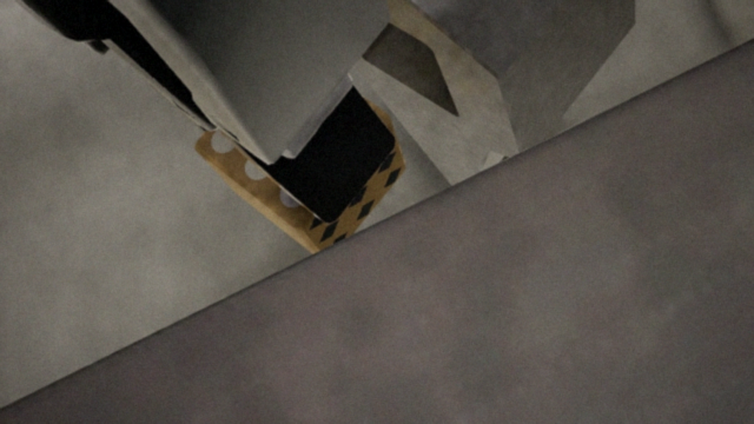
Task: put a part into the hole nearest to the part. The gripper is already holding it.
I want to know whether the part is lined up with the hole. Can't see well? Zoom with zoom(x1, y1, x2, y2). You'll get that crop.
zoom(150, 0, 500, 350)
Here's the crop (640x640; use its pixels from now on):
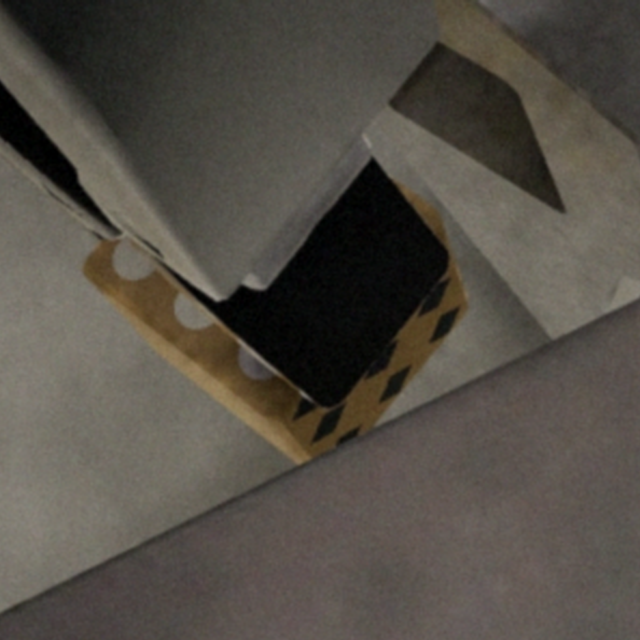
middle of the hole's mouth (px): (443, 96)
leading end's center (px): (366, 193)
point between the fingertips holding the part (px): (289, 270)
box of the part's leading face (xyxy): [245, 69, 477, 305]
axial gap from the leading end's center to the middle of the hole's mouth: 16 mm
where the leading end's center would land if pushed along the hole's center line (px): (449, 93)
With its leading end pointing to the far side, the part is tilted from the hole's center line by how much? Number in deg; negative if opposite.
1
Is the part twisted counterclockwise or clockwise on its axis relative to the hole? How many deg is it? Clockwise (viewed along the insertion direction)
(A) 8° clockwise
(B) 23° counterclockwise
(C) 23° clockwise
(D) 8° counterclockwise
A
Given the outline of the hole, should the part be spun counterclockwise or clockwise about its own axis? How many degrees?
counterclockwise, 8°
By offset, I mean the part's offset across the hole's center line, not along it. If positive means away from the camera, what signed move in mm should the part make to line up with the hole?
+3 mm
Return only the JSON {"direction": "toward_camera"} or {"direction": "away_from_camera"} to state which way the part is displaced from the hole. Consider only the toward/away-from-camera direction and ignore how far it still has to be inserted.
{"direction": "toward_camera"}
